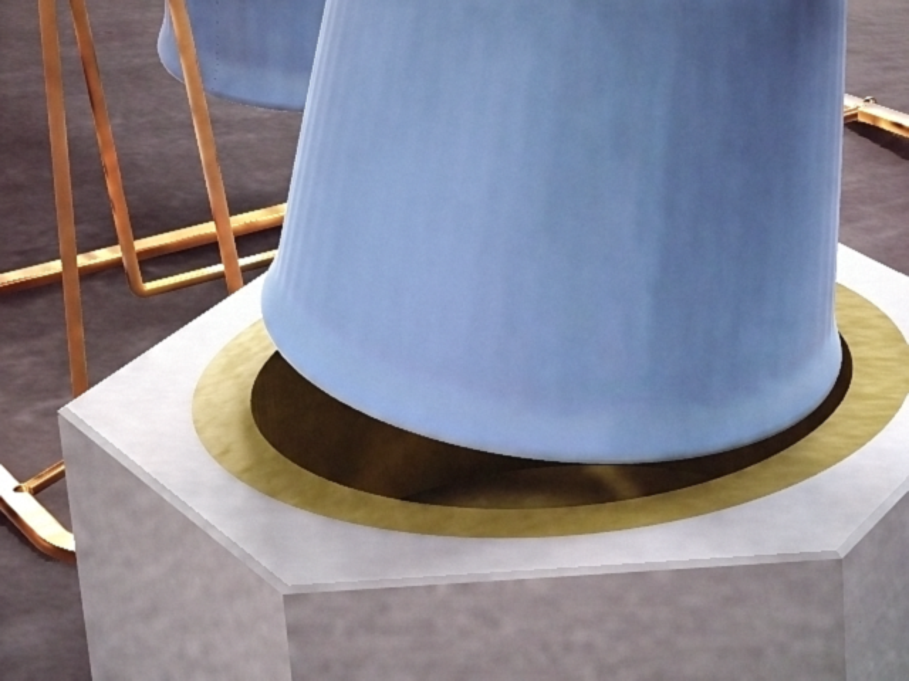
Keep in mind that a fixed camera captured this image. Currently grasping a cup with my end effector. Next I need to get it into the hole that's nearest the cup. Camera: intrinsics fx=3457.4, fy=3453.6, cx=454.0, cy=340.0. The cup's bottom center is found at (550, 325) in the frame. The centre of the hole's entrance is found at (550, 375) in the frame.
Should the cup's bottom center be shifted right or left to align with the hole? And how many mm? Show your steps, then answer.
Bottom at (550, 325), hole at (550, 375)
Gap along the axis ≈ 7.8 mm
Pushed straight in, it lands at (553, 374)
Its miss has a component of 3.7 px right
Scale that way ≈ 6.92 px/mm
Offset = 3.7 / 6.92 = 0.5 mm
Final answer: 0.5 mm left
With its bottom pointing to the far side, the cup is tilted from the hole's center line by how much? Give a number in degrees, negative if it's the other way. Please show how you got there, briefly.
If it were straight, the cup would be seen about 67° from end-on
It's seen about 64° from end-on
Its upper end leans 67 - 64 = 3° to the near side, so its bottom points to the far side
Final answer: 3
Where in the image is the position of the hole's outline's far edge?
(542, 261)
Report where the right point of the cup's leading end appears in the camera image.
(839, 349)
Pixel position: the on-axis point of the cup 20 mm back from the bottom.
(565, 199)
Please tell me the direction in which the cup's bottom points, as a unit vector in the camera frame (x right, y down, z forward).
[-0.09, 0.89, 0.44]
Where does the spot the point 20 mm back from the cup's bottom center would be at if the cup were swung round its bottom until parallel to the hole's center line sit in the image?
(541, 196)
